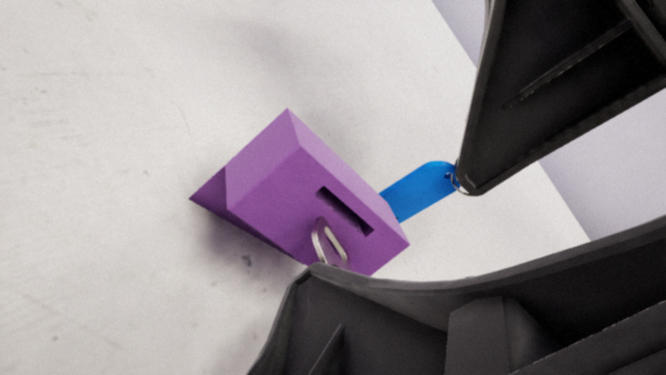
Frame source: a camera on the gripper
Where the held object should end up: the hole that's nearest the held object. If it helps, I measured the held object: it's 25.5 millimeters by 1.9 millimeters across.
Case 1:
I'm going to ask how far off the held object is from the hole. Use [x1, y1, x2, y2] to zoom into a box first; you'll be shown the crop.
[240, 120, 400, 280]
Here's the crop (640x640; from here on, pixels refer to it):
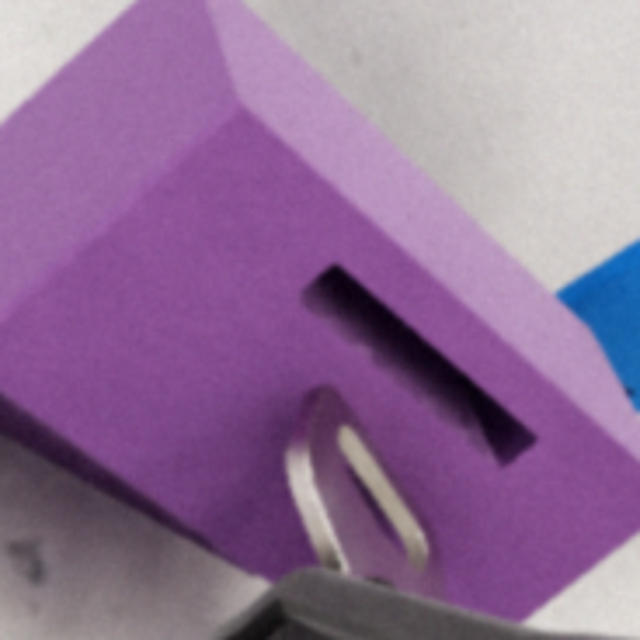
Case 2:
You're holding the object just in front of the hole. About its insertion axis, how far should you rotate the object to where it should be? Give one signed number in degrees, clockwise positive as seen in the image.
-12°
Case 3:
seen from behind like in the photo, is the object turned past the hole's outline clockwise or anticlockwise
clockwise
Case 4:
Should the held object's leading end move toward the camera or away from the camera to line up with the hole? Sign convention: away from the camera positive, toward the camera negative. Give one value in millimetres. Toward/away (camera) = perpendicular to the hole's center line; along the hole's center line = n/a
-6.5
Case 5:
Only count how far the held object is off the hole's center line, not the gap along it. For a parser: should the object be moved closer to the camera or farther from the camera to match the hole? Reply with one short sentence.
It should be moved closer to the camera.
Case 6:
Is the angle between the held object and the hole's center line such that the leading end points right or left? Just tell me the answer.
Right
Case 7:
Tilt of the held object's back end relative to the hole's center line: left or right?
Left
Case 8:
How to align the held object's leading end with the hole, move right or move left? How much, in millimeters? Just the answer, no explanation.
Right, 6.4 mm
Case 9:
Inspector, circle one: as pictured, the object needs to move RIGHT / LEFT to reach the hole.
Right
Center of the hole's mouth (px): (422, 371)
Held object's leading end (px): (376, 460)
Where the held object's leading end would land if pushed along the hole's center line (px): (372, 451)
